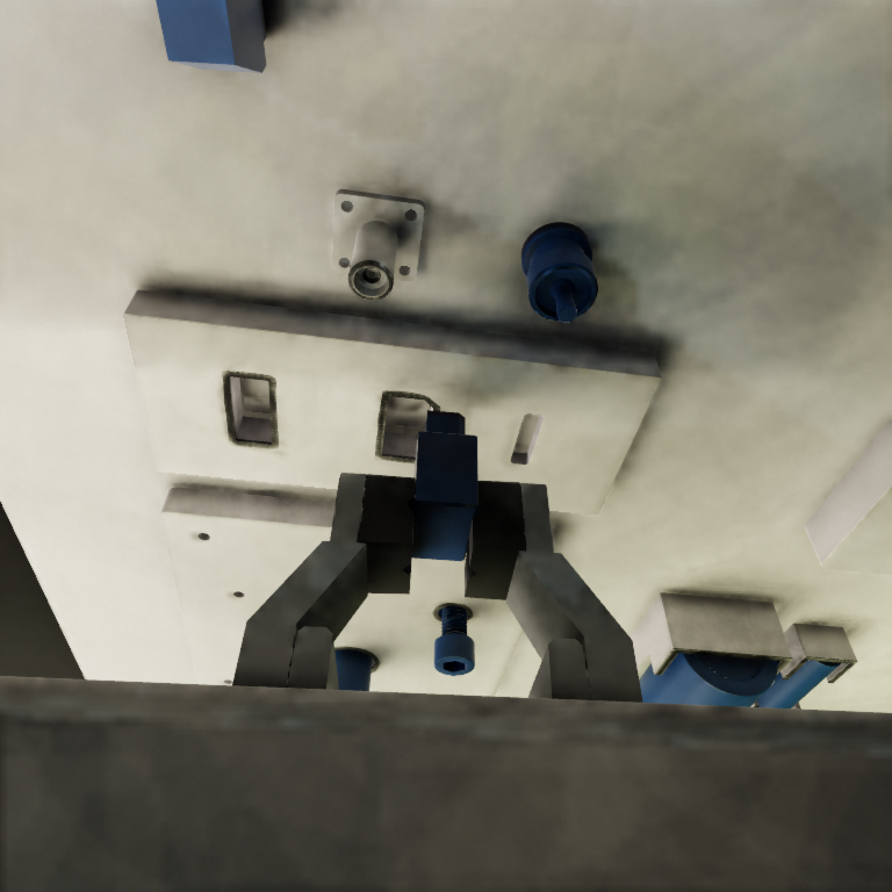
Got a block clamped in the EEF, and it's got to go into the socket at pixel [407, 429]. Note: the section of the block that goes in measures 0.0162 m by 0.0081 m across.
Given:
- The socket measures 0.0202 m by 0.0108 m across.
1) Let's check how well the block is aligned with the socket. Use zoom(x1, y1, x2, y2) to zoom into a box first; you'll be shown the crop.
zoom(250, 230, 620, 600)
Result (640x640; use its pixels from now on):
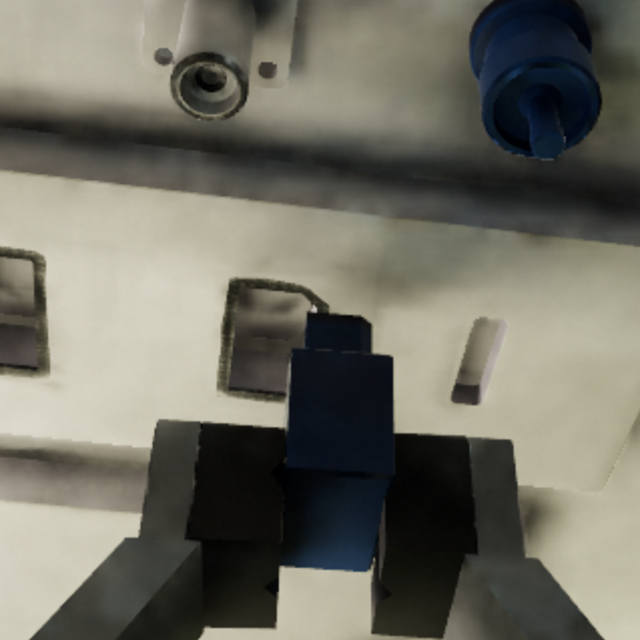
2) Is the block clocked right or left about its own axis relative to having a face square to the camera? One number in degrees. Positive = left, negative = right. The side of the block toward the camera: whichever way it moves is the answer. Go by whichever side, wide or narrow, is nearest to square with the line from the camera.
-4.7
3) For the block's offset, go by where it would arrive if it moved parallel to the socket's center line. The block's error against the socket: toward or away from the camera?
Toward
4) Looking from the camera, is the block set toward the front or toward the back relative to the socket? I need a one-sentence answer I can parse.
It is set toward the front.
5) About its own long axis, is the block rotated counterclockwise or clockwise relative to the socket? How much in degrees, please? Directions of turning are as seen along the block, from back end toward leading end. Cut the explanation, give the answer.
counterclockwise, 2.2 degrees
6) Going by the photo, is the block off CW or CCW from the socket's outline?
It's off 2.2° CCW.
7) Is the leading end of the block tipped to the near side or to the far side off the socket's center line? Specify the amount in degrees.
near side, 6.0 degrees
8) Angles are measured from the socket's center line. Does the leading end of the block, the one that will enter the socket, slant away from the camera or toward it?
toward
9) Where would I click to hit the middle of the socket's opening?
[272, 344]
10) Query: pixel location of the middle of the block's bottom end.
[333, 356]
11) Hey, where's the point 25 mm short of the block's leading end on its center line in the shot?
[329, 528]
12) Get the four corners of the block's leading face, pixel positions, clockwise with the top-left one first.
[306, 311], [373, 316], [358, 397], [296, 392]
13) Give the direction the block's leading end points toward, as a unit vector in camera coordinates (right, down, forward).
[0.02, -0.78, 0.62]
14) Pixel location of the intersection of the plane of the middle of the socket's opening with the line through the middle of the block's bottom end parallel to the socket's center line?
[334, 290]
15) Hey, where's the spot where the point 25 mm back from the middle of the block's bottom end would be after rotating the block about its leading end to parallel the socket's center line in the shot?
[330, 514]
